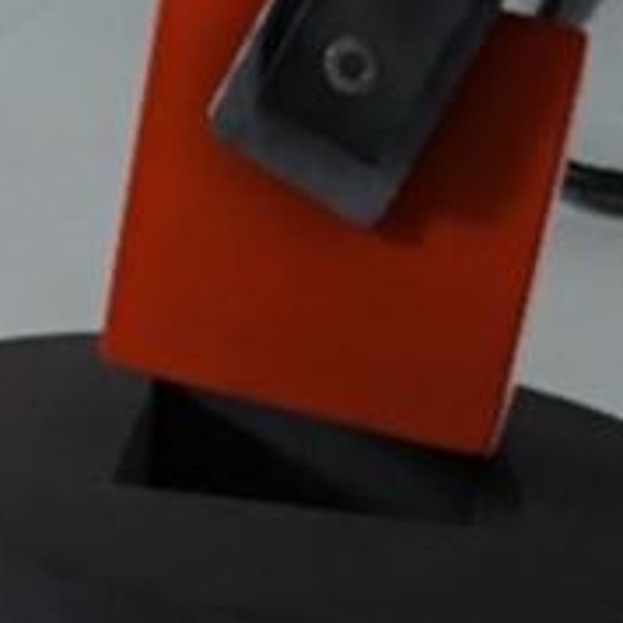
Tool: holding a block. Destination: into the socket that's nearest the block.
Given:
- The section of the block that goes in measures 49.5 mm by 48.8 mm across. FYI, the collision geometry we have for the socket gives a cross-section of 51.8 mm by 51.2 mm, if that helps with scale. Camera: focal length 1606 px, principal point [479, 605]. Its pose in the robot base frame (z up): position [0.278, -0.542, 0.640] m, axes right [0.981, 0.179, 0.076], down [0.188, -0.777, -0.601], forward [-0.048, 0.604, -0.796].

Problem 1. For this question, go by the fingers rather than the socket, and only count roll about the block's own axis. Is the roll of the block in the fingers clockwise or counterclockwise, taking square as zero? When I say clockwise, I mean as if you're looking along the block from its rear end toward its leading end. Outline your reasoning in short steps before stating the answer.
Across its leading end, its midline runs from [148, 346] to [500, 433]
Square in the fingers, that would run from [143, 350] to [498, 428]
So it's rolled about 11° clockwise
Final answer: Clockwise

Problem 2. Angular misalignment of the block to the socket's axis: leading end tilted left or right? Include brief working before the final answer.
Leading end at [324, 390]
20 mm back along its center line: [356, 241]
If it were straight, that would be at [343, 241]
The difference has a component of 12.7 px right
At about 7.71 px/mm, that's 12.7 / 7.71 = 1.6 mm
Its rear end leans asin(1.6 / 20) = 5° that way, so its leading end points left
Final answer: Left

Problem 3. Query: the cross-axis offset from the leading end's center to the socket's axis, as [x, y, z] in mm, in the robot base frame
[1.6, -1.4, 0.8]

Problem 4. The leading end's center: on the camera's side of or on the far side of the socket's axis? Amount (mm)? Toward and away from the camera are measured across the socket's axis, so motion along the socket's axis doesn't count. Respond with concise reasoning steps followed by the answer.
Leading end at [324, 390], socket at [327, 447]
Gap along the axis ≈ 7.4 mm
Pushed straight in, it lands at [317, 442]
Its miss has a component of 3.9 px away from the camera
Scale that way ≈ 2.11 px/mm
Offset = 3.9 / 2.11 = 1.8 mm
Final answer: 1.8 mm to the far side

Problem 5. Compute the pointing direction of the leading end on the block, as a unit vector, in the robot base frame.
[-0.06, -0.62, -0.78]

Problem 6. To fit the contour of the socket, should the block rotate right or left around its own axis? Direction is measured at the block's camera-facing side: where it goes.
Right

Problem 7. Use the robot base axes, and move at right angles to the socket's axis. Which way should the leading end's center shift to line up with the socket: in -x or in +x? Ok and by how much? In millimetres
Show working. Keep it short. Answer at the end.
Move right ≈ 1.3 mm, along [0.99, 0.14, -0.09]
Move away from the camera ≈ -1.9 mm, along [-0.17, 0.84, -0.51]
x: 1.3 × 0.99 + -1.9 × -0.17 = 1.6 mm
Final answer: 1.6 mm +x

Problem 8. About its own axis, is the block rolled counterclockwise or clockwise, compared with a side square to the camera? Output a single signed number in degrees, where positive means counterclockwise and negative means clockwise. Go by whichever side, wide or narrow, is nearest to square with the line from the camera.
-7

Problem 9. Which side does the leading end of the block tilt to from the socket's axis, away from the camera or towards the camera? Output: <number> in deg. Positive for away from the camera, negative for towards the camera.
-7

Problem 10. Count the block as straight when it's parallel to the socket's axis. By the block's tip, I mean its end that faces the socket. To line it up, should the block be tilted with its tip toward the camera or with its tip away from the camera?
Tilt it 7° with its tip away from the camera.

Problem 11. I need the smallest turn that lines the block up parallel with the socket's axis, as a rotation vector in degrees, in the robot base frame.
[7, -3, 2]
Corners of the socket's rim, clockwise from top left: [154, 375], [494, 420], [535, 535], [111, 483]
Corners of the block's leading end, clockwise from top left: [95, 363], [191, 333], [508, 411], [490, 461]
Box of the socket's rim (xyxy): [111, 375, 535, 535]
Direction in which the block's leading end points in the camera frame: [-0.23, 0.94, 0.24]
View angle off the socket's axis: 73°
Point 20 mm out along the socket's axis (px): [346, 301]
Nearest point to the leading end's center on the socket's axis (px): [333, 394]
